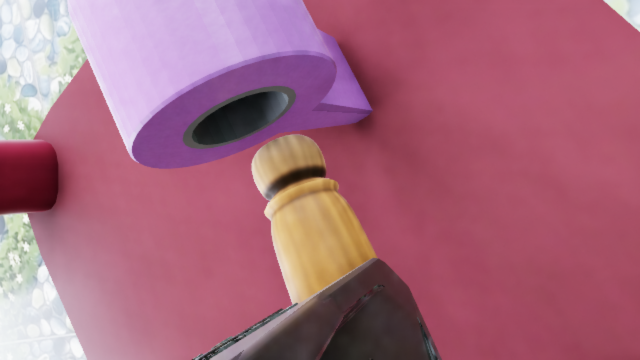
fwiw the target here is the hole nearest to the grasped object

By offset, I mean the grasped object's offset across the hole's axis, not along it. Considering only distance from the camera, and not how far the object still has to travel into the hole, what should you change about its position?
Move it closer to the camera
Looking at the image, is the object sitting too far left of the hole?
No
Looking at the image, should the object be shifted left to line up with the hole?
Yes
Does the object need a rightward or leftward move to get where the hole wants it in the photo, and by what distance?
Leftward, 5.5 mm
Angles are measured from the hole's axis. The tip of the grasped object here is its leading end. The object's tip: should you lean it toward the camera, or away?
toward
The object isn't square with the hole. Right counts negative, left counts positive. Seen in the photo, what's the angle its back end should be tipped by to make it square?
-3.7°
